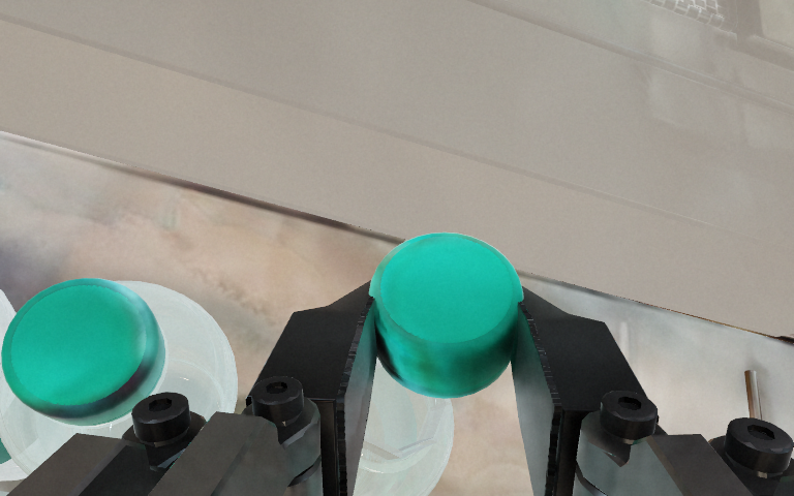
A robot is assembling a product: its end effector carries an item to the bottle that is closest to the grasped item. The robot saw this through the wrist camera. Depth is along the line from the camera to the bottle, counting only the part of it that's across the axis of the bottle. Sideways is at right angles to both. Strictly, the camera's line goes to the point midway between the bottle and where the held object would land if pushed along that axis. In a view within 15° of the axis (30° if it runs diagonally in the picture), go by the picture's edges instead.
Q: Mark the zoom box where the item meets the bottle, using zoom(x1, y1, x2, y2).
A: zoom(250, 156, 590, 496)
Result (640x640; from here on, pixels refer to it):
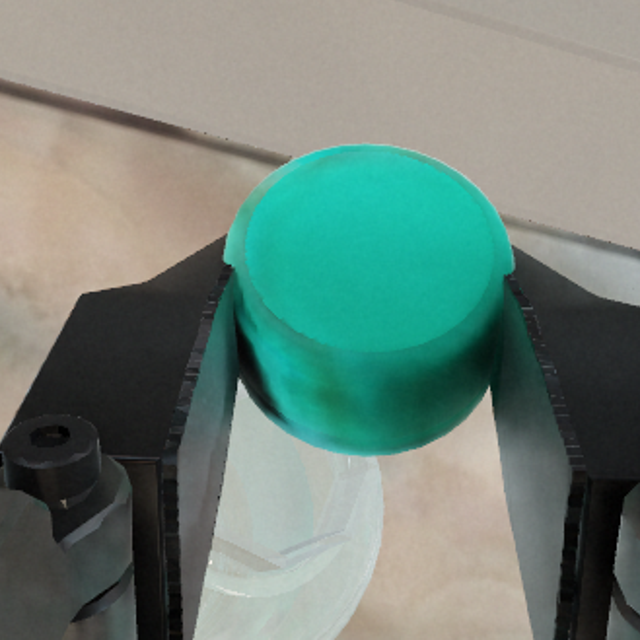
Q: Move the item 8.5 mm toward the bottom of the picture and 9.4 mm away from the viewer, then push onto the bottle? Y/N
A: No. That move goes the wrong way. Swing the item's rear end 24° toward the bottom of the picture and 6° away from the viewer, pivoting on its leading end. Move the item 8.5 mm toward the bottom of the picture and 9.4 mm toward the viewer. Then guide it straight on.
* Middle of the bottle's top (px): (285, 461)
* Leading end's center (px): (363, 334)
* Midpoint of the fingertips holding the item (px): (364, 252)
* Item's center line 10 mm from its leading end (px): (366, 286)
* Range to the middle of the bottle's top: 14.6 cm
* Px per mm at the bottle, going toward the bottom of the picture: 8.1
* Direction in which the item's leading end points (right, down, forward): [0.03, 0.64, 0.77]
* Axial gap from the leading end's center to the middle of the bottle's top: 20.1 mm
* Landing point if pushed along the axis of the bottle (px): (312, 369)
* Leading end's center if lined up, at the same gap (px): (334, 438)
